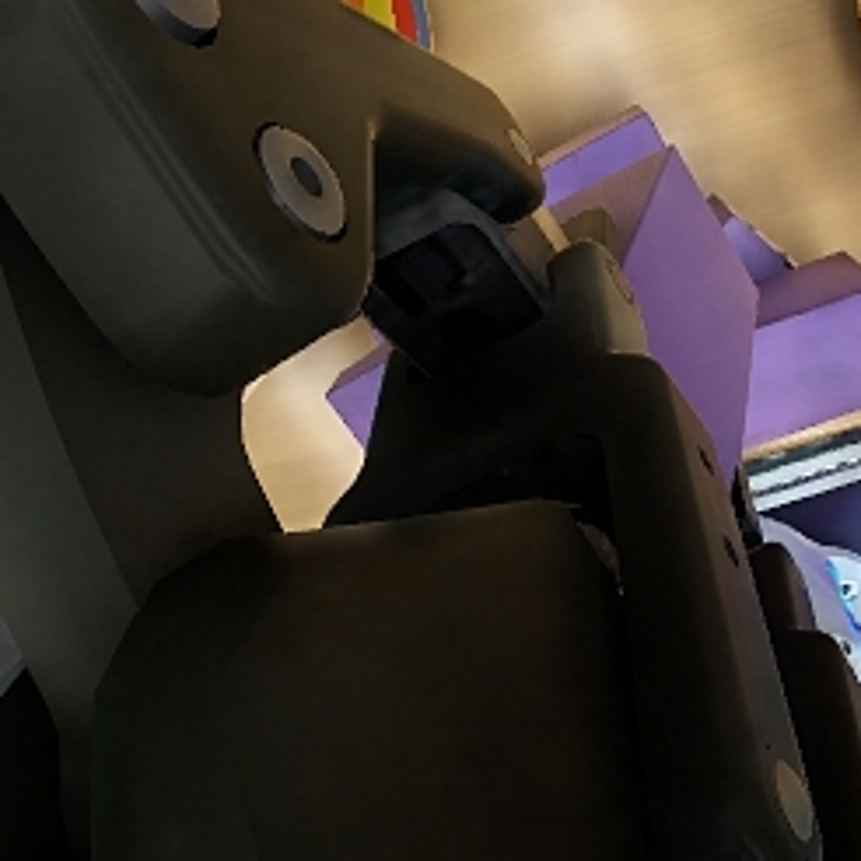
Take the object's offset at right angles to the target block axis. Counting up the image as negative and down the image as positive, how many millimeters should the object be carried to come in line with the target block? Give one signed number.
+2.8 mm

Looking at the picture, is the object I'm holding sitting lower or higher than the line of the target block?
higher

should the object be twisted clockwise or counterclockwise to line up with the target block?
clockwise

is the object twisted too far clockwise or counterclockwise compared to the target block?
counterclockwise

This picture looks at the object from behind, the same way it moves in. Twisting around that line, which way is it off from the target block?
Counterclockwise.

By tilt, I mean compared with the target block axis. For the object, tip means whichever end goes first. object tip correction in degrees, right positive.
-14.0

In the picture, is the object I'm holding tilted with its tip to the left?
No

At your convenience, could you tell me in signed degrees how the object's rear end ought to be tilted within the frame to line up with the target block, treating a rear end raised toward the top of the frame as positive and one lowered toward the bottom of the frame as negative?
+11.3°

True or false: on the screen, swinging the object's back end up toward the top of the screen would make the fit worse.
False
